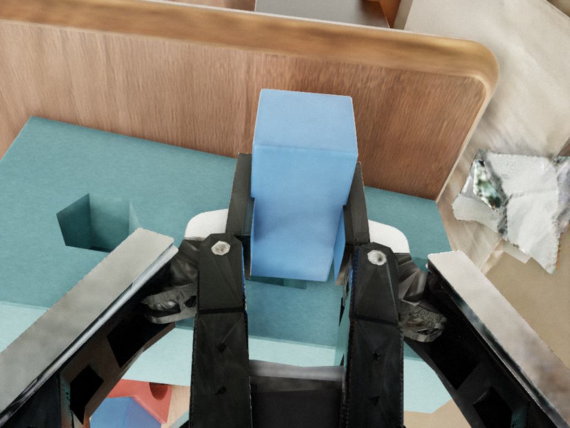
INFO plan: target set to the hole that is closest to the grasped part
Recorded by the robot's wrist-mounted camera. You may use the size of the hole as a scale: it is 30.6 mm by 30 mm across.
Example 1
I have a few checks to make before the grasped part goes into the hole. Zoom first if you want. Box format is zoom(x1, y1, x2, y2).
zoom(190, 90, 450, 350)
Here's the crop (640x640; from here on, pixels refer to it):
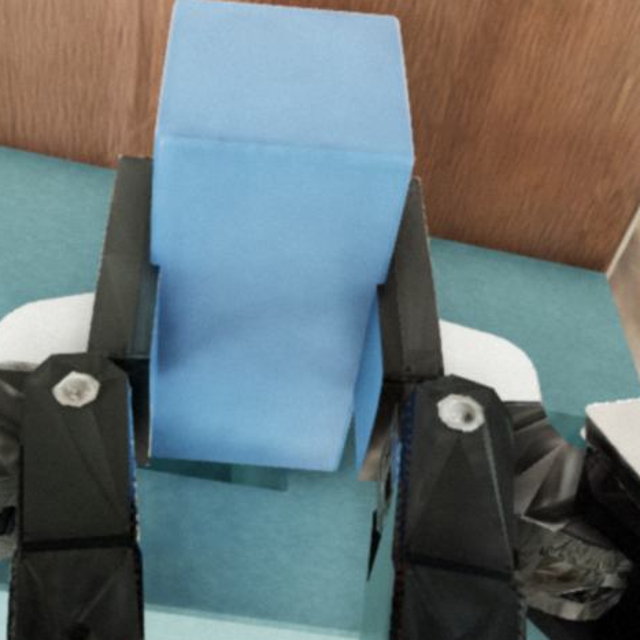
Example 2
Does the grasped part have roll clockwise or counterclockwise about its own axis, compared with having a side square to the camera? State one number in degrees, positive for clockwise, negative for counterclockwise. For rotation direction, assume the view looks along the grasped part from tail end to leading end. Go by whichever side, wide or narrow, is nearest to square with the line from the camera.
-3
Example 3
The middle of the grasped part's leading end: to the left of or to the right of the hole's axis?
Right
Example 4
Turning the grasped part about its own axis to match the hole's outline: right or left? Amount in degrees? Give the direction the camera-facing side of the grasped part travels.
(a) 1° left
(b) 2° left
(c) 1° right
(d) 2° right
d
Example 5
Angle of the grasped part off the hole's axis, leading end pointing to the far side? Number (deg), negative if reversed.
+3
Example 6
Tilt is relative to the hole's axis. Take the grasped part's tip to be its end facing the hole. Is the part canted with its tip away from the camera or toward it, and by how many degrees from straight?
Tip away from the camera, 3°
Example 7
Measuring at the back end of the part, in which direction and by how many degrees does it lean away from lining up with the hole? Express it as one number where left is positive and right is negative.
+11°
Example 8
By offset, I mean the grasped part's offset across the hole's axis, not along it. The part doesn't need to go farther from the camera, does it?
No, it doesn't.
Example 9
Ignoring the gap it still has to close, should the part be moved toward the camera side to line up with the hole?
Yes
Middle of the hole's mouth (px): (194, 396)
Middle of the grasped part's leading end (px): (244, 389)
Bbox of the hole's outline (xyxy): [91, 308, 288, 492]
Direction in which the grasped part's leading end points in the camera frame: [-0.07, 0.69, 0.72]
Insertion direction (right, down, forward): [-0.26, 0.66, 0.70]
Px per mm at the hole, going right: 6.3
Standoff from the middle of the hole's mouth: 3.1 mm
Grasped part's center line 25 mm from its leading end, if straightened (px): (292, 281)
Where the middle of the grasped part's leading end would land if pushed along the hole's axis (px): (239, 401)
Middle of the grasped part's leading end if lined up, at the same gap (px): (199, 384)
